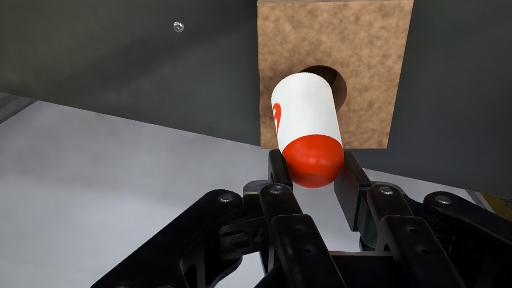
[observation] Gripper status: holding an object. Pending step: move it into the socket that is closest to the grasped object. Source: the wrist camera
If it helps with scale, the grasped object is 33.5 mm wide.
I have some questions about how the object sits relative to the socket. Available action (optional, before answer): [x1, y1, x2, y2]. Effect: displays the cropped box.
[200, 30, 380, 210]
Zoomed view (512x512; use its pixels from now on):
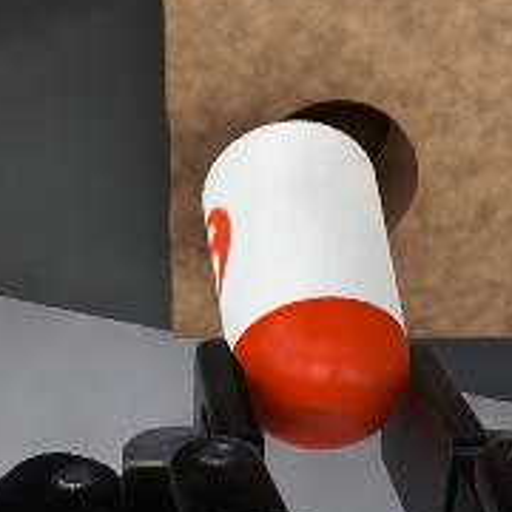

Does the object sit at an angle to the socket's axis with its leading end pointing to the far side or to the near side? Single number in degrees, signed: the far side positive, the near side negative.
-15.3

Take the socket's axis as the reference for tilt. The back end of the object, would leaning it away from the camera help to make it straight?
No

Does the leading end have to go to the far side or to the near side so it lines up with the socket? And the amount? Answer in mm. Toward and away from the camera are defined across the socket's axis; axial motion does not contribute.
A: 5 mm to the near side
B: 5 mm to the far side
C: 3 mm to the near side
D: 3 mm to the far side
B

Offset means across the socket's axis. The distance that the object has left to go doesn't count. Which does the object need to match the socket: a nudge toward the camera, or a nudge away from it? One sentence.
It needs a nudge away from the camera.
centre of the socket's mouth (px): (333, 181)
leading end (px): (287, 186)
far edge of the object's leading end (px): (302, 246)
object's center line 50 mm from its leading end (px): (321, 376)
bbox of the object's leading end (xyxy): [204, 116, 370, 249]
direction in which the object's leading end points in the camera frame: [-0.02, -0.71, 0.70]
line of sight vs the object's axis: 38.3°
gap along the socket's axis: 9 mm
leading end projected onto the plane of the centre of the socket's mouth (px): (283, 168)
